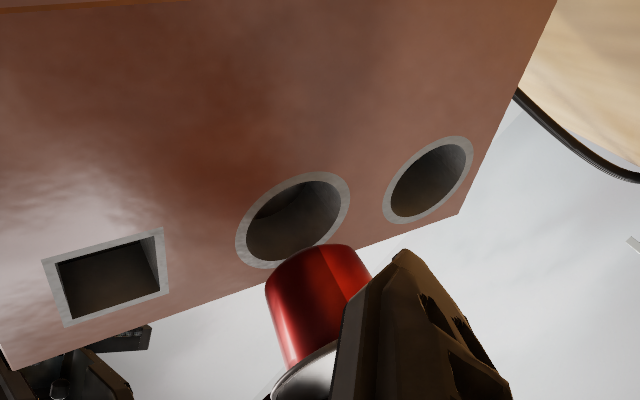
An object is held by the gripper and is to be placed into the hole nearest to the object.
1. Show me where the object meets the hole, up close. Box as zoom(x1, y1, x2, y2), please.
zoom(130, 80, 360, 310)
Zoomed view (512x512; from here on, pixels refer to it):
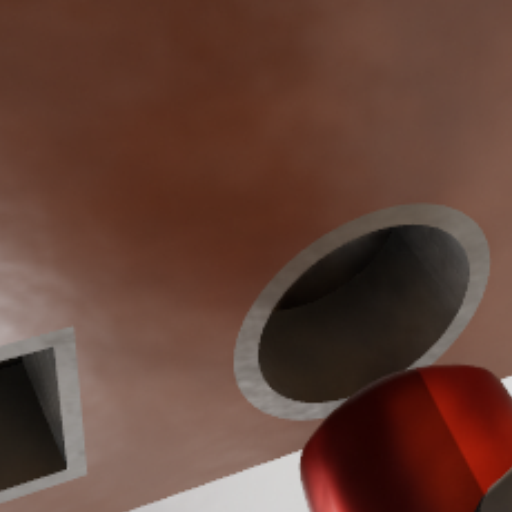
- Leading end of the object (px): (388, 399)
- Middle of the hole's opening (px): (368, 318)
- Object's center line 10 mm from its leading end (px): (424, 478)
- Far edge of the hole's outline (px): (403, 371)
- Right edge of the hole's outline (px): (466, 251)
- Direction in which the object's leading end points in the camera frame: [-0.39, -0.76, 0.52]
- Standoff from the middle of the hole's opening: 1.3 cm
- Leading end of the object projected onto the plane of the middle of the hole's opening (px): (335, 319)

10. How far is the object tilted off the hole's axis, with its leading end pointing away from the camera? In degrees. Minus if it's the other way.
-5

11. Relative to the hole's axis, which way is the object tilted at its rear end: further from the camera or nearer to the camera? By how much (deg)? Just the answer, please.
Further, 5°

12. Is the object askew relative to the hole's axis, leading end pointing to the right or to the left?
Right

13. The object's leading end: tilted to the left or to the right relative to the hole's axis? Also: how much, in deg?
Right, 8°

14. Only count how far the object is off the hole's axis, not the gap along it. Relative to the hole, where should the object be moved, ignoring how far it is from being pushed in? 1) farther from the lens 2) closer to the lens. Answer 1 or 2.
1

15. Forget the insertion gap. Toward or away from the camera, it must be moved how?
Away from the camera

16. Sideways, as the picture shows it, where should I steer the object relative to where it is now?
Further right
